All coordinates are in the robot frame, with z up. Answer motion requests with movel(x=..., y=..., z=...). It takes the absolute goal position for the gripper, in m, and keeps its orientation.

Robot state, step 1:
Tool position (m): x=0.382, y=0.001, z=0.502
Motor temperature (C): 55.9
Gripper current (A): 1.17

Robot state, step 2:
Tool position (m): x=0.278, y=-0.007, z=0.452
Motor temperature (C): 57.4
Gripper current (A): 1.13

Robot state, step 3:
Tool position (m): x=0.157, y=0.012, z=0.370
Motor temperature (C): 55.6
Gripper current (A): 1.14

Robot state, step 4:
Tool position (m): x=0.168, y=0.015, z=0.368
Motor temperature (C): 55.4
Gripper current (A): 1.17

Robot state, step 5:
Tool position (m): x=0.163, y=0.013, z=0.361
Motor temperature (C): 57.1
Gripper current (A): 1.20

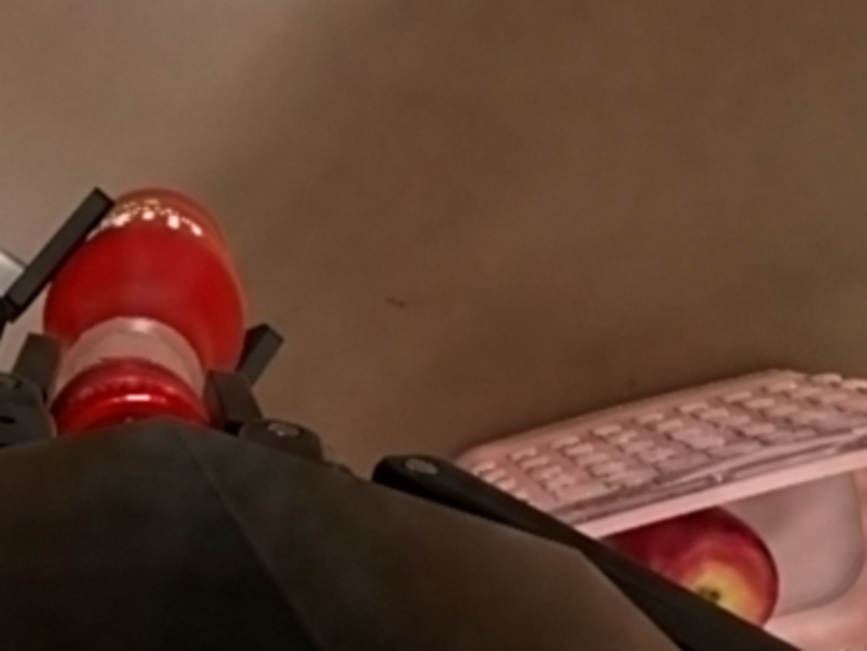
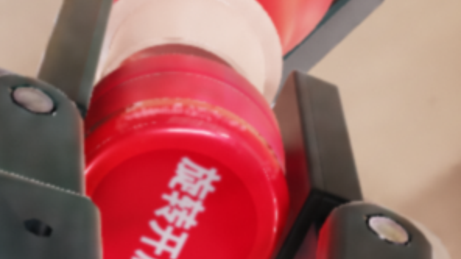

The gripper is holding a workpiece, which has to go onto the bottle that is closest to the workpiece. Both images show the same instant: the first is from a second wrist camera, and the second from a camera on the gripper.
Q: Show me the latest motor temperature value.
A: 57.1 C

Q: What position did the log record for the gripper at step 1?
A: x=0.382, y=0.001, z=0.502

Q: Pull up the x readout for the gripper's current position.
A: 0.163
